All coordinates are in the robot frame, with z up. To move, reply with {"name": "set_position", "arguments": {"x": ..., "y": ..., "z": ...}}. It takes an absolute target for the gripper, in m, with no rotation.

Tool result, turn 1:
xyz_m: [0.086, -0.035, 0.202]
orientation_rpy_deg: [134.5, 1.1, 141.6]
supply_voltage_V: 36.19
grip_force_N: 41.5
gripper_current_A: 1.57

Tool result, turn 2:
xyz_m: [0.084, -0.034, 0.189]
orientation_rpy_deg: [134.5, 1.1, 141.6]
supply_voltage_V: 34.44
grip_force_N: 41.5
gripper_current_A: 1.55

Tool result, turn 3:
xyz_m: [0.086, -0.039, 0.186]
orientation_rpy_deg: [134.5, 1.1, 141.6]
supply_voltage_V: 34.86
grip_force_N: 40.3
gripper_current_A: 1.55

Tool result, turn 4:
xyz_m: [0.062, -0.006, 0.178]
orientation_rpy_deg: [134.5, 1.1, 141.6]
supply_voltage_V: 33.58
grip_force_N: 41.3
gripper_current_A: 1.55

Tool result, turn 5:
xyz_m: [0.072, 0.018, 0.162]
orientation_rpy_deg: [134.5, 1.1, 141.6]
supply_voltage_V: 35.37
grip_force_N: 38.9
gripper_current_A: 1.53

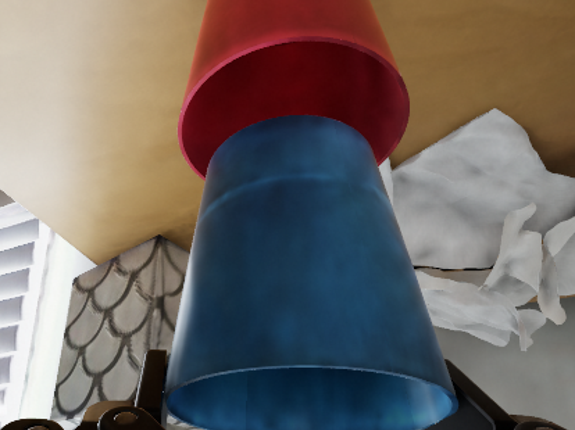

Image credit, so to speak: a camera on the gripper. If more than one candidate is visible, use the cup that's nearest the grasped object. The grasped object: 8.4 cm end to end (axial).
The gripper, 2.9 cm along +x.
{"name": "set_position", "arguments": {"x": 0.101, "y": 0.018, "z": 0.162}}

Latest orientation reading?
[134.5, 1.1, 141.6]

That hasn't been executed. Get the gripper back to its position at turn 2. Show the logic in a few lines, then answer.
Now at [0.072, 0.018, 0.162]
Move by [0.012, -0.052, 0.027]
x: 0.072 + 0.012 = 0.084
y: 0.018 - 0.052 = -0.034
z: 0.162 + 0.027 = 0.189
Final answer: {"name": "set_position", "arguments": {"x": 0.084, "y": -0.034, "z": 0.189}}

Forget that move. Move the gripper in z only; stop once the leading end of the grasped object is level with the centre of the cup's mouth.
{"name": "set_position", "arguments": {"x": 0.072, "y": 0.018, "z": 0.151}}
